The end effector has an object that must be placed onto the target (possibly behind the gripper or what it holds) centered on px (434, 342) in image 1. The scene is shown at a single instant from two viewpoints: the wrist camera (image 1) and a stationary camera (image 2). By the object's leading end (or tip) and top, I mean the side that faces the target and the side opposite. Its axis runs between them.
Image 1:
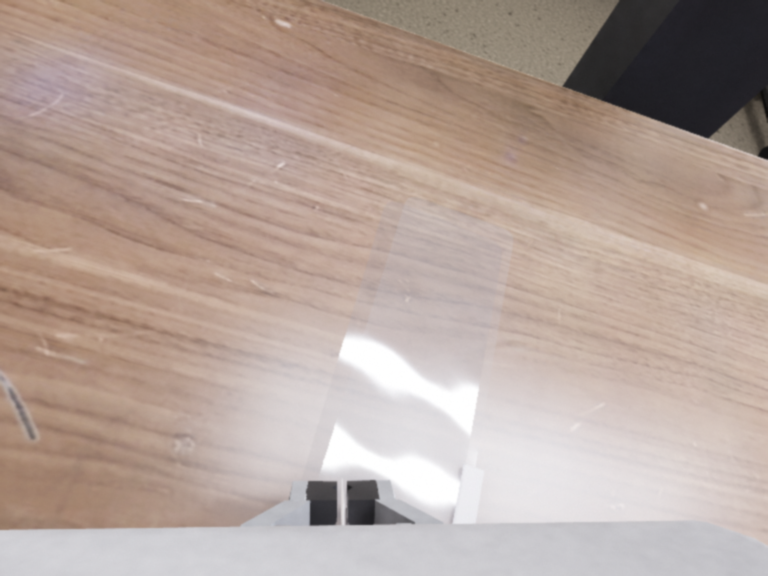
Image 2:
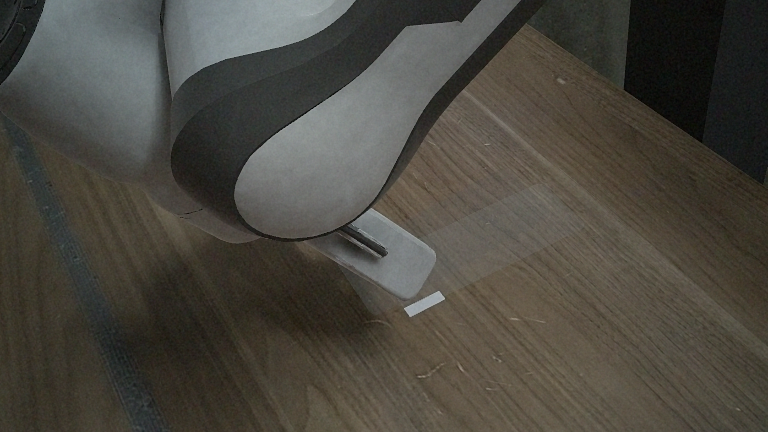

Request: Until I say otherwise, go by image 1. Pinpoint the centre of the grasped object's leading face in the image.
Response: (409, 376)

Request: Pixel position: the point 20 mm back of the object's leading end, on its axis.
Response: (428, 366)

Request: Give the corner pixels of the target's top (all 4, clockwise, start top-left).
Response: (406, 192), (520, 233), (471, 547), (311, 497)

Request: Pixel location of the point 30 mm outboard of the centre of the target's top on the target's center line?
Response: (457, 316)

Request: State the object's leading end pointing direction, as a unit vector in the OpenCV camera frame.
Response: [-0.30, 0.35, 0.89]

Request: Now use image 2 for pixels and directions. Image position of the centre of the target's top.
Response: (479, 244)

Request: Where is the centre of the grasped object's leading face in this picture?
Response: (443, 237)

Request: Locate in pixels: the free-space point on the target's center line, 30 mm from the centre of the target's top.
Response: (477, 216)

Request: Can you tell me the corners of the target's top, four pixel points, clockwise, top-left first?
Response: (369, 260), (541, 180), (591, 228), (409, 317)

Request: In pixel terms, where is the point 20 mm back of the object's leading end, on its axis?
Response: (440, 221)

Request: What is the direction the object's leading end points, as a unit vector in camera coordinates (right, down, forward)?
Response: [0.15, 0.61, 0.78]

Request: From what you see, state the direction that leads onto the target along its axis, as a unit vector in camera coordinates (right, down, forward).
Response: [0.14, 0.71, 0.69]

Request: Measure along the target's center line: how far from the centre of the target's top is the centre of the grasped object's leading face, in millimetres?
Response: 13 mm

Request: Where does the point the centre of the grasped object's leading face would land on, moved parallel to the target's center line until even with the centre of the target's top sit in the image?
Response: (444, 250)

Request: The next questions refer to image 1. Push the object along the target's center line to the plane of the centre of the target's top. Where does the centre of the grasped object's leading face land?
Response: (401, 386)

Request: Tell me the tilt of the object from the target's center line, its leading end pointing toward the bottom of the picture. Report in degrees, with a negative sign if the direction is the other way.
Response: -6

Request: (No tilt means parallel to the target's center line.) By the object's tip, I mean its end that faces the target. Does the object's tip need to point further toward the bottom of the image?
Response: Yes

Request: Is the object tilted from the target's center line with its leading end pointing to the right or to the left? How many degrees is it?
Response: 5° left

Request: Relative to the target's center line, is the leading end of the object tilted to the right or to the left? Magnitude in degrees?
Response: 5° left

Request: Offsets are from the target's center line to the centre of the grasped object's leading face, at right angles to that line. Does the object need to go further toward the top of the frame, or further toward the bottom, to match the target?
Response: Further toward the top

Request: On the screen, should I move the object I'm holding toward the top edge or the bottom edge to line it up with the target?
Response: top

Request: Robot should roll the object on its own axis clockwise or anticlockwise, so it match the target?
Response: clockwise

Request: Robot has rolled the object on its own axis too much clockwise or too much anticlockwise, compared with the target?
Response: anticlockwise

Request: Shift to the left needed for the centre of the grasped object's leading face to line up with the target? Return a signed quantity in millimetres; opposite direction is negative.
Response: -16

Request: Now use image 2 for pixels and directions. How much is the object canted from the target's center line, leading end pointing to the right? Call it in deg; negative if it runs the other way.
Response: 1

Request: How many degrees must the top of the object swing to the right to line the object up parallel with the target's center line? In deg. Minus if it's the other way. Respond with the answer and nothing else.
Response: 1
